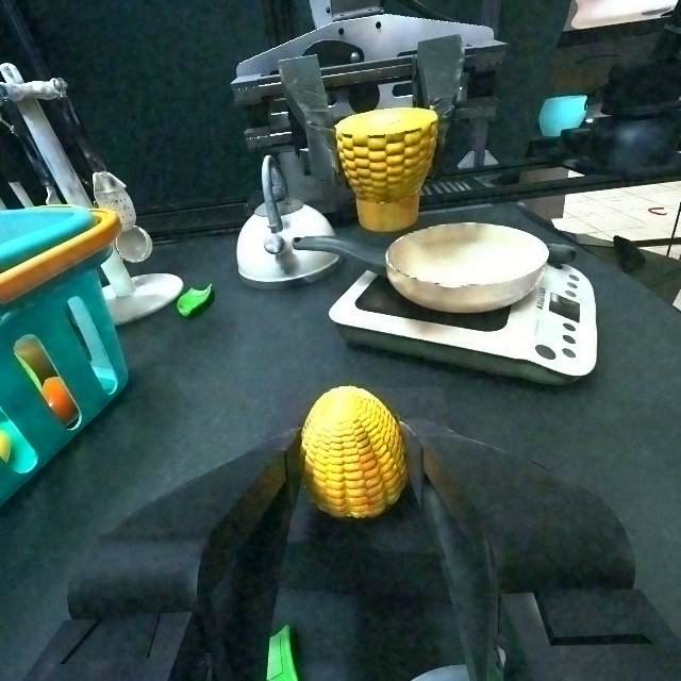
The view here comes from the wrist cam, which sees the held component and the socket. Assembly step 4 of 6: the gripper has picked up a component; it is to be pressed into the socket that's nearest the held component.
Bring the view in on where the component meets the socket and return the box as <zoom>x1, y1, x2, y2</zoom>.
<zoom>210, 360, 500, 650</zoom>
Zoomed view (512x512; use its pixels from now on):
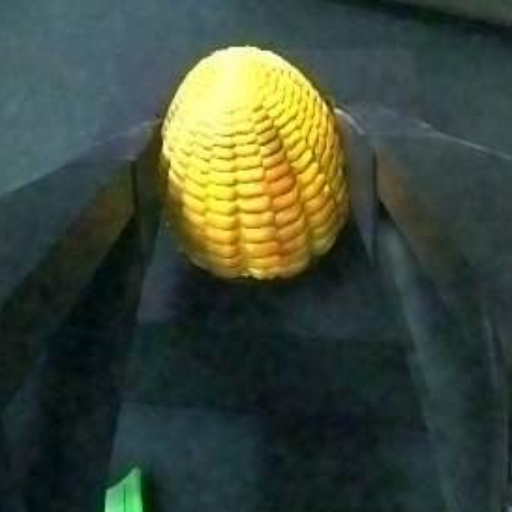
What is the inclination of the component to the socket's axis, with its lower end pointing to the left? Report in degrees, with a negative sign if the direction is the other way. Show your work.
Lower end at [255, 189]
30 mm back along its center line: [240, 96]
If it were straight, that would be at [240, 93]
The difference has a component of 0.8 px to the left
At about 5.47 px/mm, that's 0.8 / 5.47 = 0.1 mm
Its back end leans asin(0.1 / 30) = 0° that way
Answer: 0
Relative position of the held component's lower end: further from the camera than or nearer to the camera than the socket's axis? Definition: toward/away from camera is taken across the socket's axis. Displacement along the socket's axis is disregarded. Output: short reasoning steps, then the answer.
Lower end at [255, 189], socket at [256, 196]
Gap along the axis ≈ 15.8 mm
Pushed straight in, it lands at [262, 231]
Its miss has a component of 34.9 px nearer to the camera
Scale that way ≈ 3.92 px/mm
Offset = 34.9 / 3.92 = 8.9 mm
Answer: nearer
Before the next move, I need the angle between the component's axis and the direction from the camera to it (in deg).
33
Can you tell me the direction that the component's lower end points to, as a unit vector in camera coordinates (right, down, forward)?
[0.12, 0.79, 0.61]
